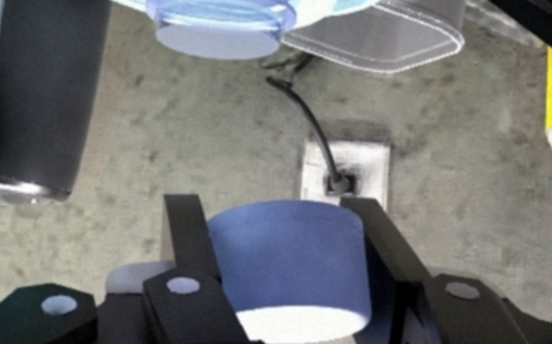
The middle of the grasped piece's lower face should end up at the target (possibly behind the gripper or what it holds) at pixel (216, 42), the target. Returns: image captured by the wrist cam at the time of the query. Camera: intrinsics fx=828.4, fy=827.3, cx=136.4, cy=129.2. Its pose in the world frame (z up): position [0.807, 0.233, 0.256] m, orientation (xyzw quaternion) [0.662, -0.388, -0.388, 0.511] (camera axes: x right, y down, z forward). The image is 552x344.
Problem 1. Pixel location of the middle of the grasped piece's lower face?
[280, 229]
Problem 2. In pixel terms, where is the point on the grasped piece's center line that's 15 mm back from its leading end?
[286, 307]
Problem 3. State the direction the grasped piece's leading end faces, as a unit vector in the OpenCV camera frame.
[0.01, -0.89, 0.46]
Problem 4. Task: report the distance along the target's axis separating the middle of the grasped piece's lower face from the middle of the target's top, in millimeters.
36.3 mm
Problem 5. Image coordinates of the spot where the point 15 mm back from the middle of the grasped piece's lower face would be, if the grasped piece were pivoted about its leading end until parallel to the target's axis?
[273, 309]
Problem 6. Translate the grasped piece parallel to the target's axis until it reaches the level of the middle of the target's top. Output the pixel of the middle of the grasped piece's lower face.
[296, 46]
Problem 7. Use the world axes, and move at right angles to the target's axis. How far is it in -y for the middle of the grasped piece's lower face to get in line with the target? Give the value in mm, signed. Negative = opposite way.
-12.8
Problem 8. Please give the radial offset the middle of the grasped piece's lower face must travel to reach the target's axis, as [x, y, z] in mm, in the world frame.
[-9.3, 12.8, 0.0]
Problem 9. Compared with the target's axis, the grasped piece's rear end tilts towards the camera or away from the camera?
towards
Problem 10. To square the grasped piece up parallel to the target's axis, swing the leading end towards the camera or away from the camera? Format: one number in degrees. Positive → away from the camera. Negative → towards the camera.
-16
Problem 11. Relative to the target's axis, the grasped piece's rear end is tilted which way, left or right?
right
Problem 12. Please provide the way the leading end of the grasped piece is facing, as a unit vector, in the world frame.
[-0.31, -0.02, -0.95]
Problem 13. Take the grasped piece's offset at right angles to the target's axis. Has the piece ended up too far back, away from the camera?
No
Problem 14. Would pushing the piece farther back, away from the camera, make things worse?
No
